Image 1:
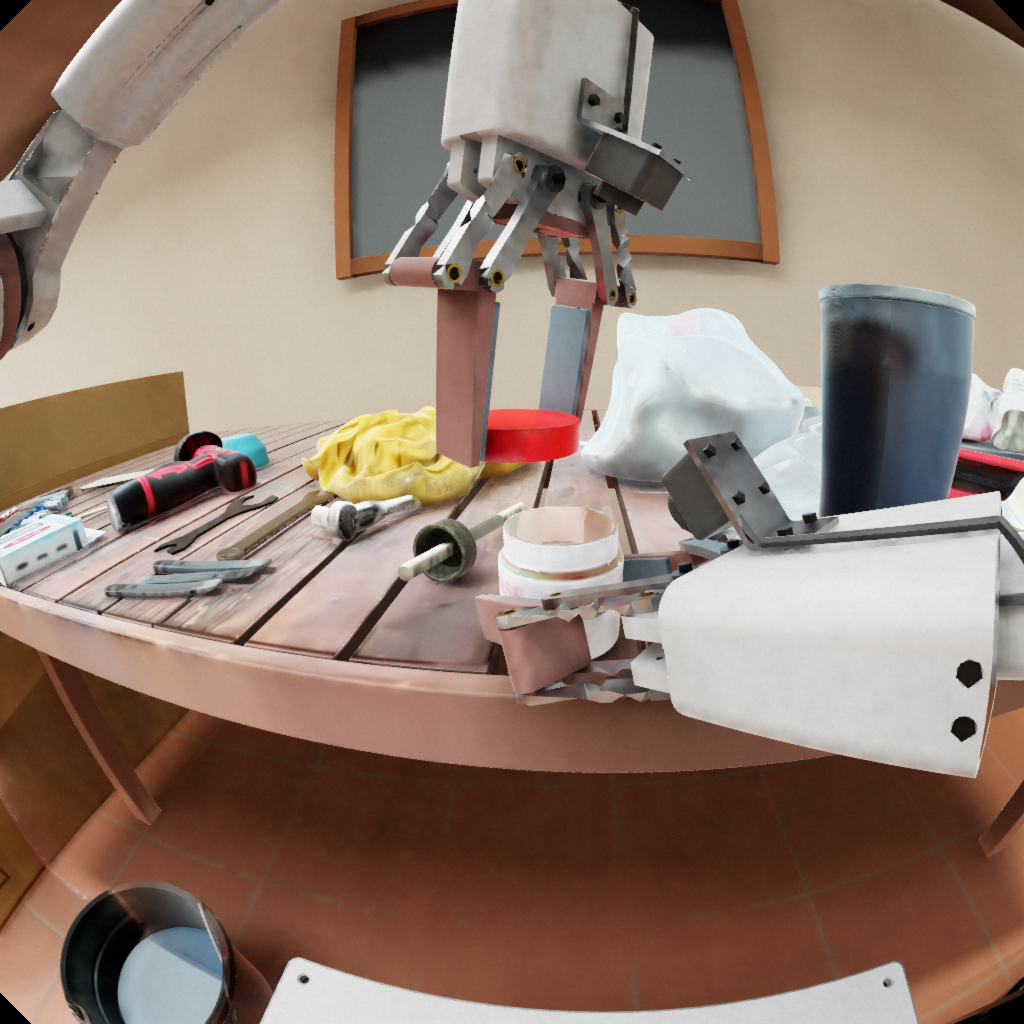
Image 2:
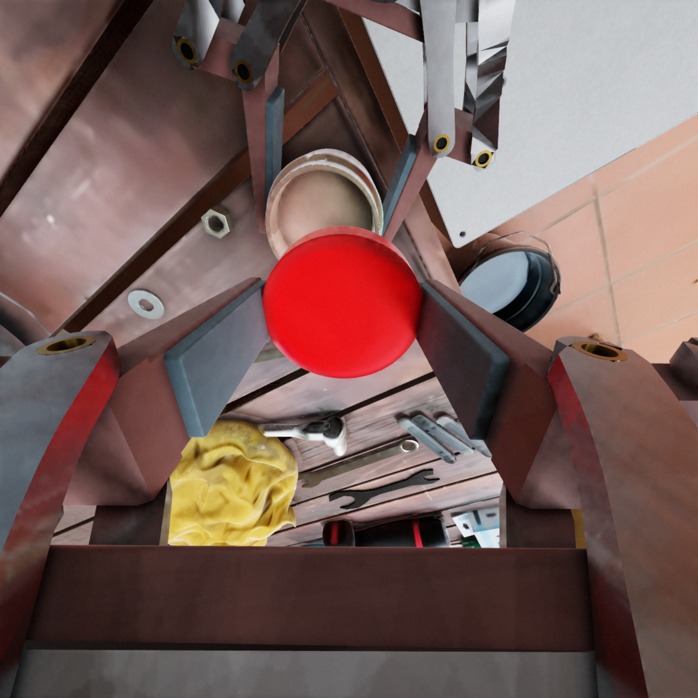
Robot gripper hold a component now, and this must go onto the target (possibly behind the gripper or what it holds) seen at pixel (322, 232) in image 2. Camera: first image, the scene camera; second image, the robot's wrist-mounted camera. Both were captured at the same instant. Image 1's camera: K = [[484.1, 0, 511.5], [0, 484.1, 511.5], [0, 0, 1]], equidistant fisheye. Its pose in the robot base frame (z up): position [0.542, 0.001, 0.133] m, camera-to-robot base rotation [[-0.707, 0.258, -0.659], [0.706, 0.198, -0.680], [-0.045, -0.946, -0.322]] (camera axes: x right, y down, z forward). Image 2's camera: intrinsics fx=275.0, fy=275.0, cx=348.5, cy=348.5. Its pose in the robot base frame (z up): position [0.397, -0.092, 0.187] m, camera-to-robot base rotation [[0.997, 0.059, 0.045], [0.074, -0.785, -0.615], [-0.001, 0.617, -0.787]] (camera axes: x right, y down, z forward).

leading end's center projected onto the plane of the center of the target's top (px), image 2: [344, 268]
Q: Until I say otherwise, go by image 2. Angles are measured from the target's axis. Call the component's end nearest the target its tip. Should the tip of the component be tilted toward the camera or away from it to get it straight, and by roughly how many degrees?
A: Toward the camera, 3°
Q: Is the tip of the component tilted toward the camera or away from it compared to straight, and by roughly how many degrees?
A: Away from the camera, 3°
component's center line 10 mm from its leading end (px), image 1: [514, 423]
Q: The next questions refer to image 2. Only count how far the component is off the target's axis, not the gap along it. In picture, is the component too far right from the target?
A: Yes
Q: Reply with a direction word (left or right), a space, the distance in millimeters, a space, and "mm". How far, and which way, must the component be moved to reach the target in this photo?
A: left 12.2 mm
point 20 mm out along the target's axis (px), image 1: [559, 479]
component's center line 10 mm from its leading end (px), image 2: [342, 315]
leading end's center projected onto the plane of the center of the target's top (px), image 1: [517, 522]
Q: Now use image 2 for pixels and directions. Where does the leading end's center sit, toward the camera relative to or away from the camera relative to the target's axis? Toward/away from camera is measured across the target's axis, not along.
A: away
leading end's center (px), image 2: [343, 303]
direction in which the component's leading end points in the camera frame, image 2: [0.01, -0.58, 0.82]
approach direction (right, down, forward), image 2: [0.00, -0.62, 0.79]
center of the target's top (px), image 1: [560, 523]
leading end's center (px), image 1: [514, 446]
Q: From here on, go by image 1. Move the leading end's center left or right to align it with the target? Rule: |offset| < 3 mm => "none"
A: right
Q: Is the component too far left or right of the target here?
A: left
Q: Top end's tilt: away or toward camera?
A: toward
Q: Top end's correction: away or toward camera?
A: away
